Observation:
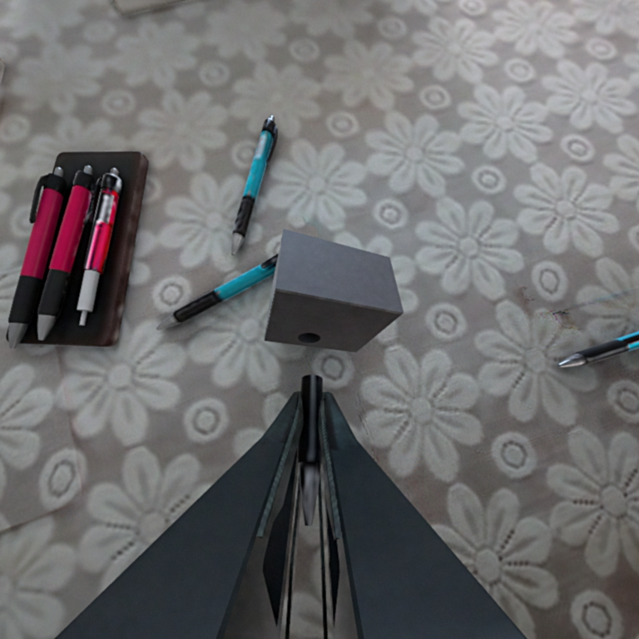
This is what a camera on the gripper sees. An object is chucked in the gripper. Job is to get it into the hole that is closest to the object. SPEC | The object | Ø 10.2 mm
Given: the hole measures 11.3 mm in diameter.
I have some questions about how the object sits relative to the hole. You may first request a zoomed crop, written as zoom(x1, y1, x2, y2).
zoom(240, 280, 440, 480)
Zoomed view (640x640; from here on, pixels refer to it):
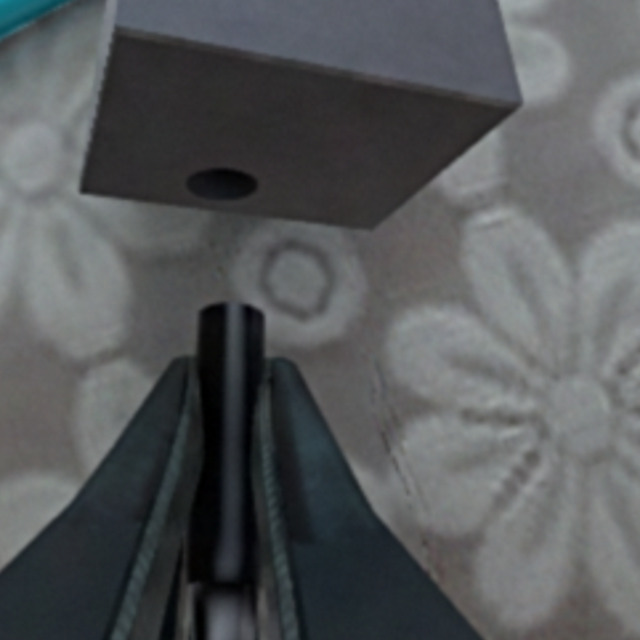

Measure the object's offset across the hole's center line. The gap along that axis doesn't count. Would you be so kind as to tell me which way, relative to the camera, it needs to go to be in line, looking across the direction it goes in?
Toward the camera

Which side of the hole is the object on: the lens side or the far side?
the far side

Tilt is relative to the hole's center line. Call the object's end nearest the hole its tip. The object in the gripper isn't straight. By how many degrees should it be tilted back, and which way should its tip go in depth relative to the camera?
9°, tip toward the camera

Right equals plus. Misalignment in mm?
2 mm

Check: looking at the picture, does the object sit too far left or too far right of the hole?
Too far right
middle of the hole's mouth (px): (222, 185)
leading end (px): (230, 317)
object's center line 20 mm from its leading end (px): (227, 465)
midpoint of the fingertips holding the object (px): (226, 397)
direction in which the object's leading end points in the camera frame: [0.00, -0.76, 0.64]
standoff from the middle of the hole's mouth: 19 mm
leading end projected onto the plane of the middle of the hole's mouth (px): (232, 200)
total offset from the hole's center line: 6 mm
